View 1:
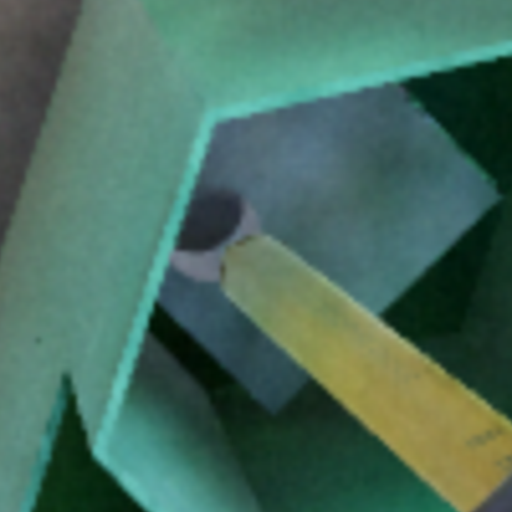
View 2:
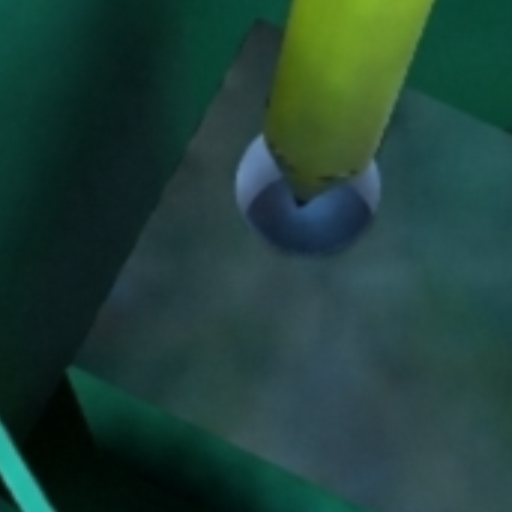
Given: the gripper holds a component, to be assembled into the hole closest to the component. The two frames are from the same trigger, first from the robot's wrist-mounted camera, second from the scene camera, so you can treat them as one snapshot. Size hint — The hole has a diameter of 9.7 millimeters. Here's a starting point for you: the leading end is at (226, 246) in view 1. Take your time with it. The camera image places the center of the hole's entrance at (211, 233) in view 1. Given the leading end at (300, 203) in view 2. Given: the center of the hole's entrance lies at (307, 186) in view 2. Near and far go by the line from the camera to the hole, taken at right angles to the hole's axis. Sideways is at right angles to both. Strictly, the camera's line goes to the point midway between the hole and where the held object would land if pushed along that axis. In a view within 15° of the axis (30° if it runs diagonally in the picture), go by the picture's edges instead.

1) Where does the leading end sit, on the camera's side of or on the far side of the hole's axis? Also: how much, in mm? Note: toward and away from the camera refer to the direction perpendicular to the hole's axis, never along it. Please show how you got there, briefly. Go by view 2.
View 2: leading end at (300, 203), hole at (307, 186)
View 1: leading end at (226, 246), hole at (211, 233)
Let g be the gap along the axis, d the offset away from view 2's camera, and s the offset to the right in view 2
s ≈ -0.5 mm
In view 2 it looks -1.1 mm out along the axis: 0.31 g + 0.95 d = -1.1
In view 1 it looks 1.8 mm out along the axis: 0.27 g - 0.7 d - 0.66 s = 1.8
Solving: g = 1.3 mm, d = -1.6 mm
=> camera's side, 1.6 mm
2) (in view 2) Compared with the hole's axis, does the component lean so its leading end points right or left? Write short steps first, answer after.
Leading end at (300, 203)
30 mm back along its center line: (347, 48)
If it were straight, that would be at (295, 39)
The difference has a component of 52.0 px right
At about 18.12 px/mm, that's 52.0 / 18.12 = 2.9 mm
Its rear end leans asin(2.9 / 30) = 6° that way, so its leading end points left
=> left
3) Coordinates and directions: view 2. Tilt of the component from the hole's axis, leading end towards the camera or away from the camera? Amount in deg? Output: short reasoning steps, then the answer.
If it were straight, the component would be seen about 18° from end-on
It's seen about 17° from end-on
Its rear end leans 18 - 17 = 1° towards the camera, so its leading end points away from the camera
=> away, 1°
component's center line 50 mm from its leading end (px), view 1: (335, 338)
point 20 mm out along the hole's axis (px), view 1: (239, 284)
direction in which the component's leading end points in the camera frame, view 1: [-0.21, -0.10, 0.97]
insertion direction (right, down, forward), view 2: [0.00, 0.28, 0.96]
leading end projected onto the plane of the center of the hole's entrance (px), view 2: (300, 208)
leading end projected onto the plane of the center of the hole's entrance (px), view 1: (224, 243)
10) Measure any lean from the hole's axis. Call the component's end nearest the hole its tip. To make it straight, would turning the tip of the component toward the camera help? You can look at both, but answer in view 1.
Yes
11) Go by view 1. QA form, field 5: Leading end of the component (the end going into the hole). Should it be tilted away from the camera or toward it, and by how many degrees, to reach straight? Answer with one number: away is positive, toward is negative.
-3°
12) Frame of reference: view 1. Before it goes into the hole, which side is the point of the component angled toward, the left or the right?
It's angled toward the left.
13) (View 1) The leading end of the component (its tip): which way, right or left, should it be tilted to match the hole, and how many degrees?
Right, 5°
